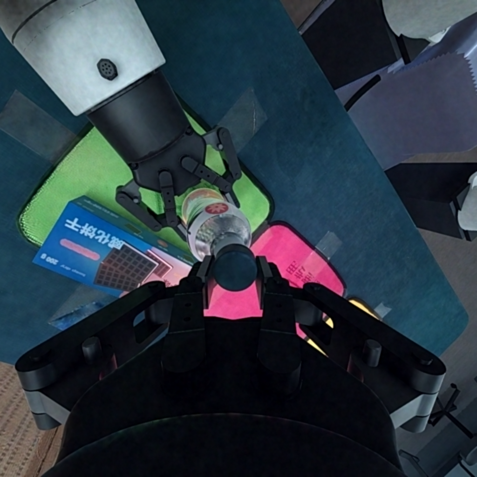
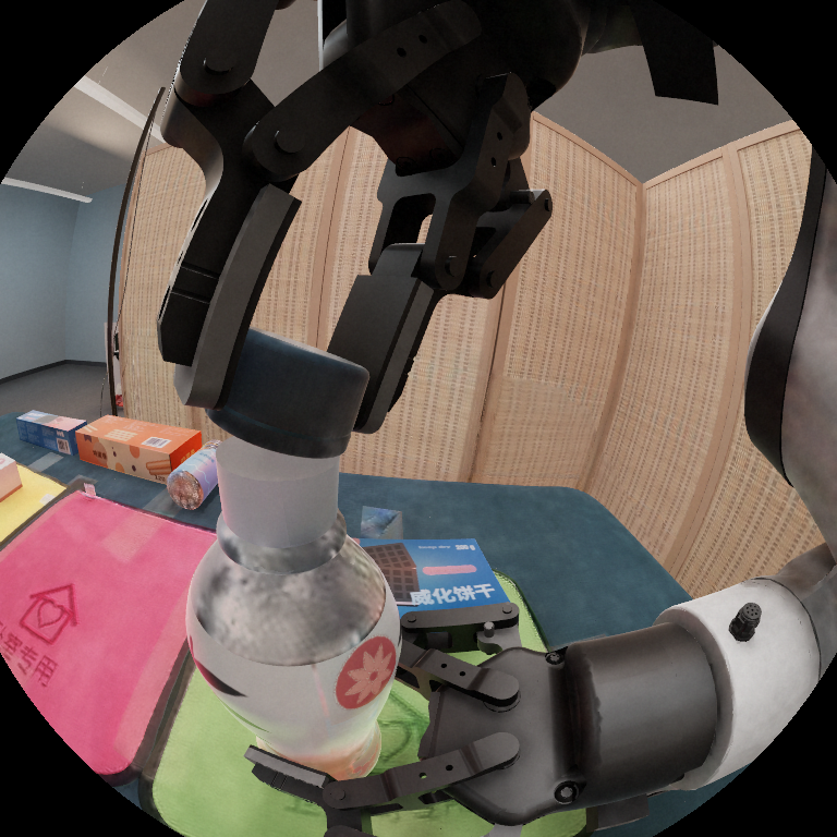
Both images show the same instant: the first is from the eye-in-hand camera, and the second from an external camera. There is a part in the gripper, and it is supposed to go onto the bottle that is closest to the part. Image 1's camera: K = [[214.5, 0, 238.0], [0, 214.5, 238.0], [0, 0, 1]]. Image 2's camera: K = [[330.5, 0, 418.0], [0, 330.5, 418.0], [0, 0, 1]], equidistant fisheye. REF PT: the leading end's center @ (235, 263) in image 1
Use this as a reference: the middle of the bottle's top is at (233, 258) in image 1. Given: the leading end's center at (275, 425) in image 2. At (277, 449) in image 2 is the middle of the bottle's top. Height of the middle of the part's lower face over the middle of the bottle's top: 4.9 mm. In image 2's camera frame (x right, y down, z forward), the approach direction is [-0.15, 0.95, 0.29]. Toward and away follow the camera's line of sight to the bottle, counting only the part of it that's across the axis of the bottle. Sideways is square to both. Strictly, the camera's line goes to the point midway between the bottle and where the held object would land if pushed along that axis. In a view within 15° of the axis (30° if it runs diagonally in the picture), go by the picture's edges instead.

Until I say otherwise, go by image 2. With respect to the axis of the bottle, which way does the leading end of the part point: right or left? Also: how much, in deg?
16 degrees left
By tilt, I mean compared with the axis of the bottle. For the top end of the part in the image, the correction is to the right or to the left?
left
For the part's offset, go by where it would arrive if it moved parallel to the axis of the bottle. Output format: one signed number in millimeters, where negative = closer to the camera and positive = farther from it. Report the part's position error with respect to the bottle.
1.5
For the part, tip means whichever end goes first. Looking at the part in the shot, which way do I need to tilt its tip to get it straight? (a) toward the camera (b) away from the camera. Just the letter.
b
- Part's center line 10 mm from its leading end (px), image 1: (235, 268)
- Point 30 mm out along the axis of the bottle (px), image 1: (245, 277)
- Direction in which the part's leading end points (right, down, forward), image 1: [0.00, -0.26, 0.97]
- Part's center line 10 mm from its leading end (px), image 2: (289, 380)
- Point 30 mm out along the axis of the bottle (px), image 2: (285, 303)
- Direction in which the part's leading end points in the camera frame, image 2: [-0.37, 0.92, 0.12]
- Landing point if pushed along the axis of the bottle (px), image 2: (275, 447)
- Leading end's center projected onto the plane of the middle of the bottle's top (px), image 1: (233, 260)
